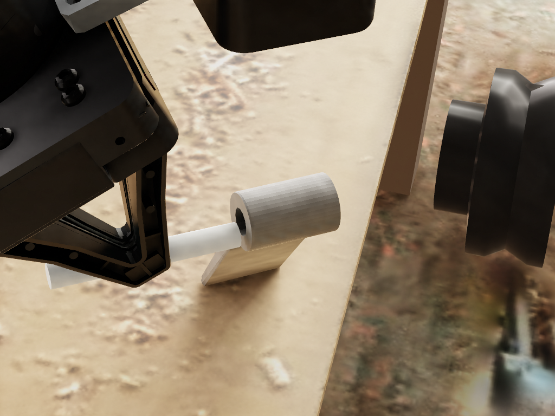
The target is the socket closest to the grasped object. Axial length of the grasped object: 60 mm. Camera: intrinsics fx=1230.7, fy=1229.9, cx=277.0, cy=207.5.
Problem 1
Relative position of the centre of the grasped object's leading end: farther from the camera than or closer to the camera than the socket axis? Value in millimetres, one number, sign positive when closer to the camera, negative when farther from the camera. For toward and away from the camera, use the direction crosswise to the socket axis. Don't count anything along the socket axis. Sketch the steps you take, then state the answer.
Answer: Leading end at (237, 234), socket at (240, 222)
Gap along the axis ≈ 2.7 mm
Pushed straight in, it lands at (245, 232)
Its miss has a component of 1.9 px closer to the camera
Scale that way ≈ 0.94 px/mm
Offset = 1.9 / 0.94 = 2.0 mm
Final answer: 2.0

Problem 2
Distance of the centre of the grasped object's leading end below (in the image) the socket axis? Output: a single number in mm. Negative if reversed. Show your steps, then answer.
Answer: Leading end at (237, 234), socket at (240, 222)
Gap along the axis ≈ 2.7 mm
Pushed straight in, it lands at (245, 232)
Its miss has a component of 11.3 px down in the image
Scale that way ≈ 3.17 px/mm
Offset = 11.3 / 3.17 = 3.6 mm
Final answer: 3.6

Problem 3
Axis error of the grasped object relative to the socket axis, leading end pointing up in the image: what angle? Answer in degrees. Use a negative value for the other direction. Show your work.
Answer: Leading end at (237, 234)
50 mm back along its center line: (80, 269)
If it were straight, that would be at (81, 271)
The difference has a component of 2.0 px up in the image
At about 3.33 px/mm, that's 2.0 / 3.33 = 0.6 mm
Its rear end leans asin(0.6 / 50) = 1° that way, so its leading end points down in the image
Final answer: -1

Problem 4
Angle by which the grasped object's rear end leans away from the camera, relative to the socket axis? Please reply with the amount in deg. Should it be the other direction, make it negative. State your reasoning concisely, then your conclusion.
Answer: If it were straight, the grasped object would be seen about 73° from end-on
It's seen about 74° from end-on
Its rear end leans 74 - 73 = 1° farther from the camera, so its leading end points closer to the camera
Final answer: 1

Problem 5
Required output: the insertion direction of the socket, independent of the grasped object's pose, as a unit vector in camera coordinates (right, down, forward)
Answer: [0.92, -0.21, 0.33]

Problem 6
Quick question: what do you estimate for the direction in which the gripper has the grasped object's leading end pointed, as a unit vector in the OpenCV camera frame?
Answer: [0.93, -0.20, 0.31]
